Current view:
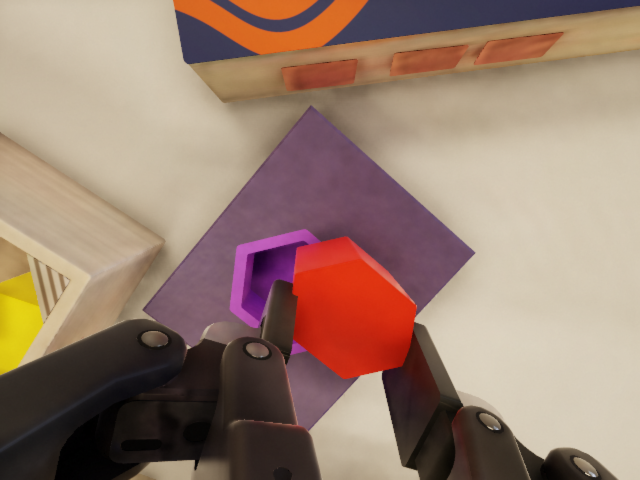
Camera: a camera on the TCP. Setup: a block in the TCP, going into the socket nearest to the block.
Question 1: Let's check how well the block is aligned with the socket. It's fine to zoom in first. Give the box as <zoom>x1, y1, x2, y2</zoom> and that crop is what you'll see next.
<zoom>180, 60, 540, 420</zoom>
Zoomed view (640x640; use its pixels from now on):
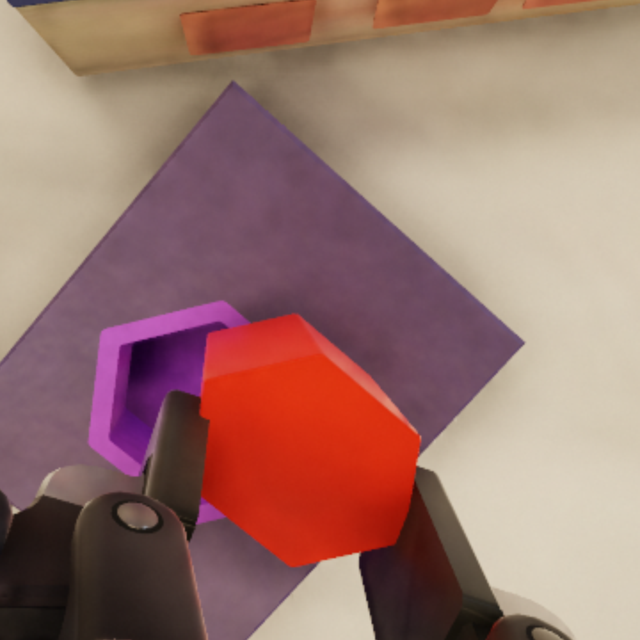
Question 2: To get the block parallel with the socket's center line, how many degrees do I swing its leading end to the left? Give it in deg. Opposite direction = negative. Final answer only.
-1
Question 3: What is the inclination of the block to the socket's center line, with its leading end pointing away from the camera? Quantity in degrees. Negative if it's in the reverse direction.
0
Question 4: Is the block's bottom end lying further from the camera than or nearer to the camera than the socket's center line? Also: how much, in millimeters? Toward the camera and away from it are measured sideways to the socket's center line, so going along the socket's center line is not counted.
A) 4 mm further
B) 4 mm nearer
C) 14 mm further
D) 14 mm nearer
B
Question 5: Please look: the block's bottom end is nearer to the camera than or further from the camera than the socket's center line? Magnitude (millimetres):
4 mm nearer
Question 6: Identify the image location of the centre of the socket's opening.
x=206, y=415
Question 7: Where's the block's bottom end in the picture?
x=284, y=395
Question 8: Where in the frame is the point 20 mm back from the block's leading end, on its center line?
x=293, y=425
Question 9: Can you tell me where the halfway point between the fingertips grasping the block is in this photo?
x=285, y=480
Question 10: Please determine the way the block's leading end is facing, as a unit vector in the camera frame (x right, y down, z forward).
[-0.04, -0.17, 0.98]
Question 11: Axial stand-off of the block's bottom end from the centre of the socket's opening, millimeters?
2 mm
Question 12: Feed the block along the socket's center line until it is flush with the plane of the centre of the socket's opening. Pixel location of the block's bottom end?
x=283, y=392
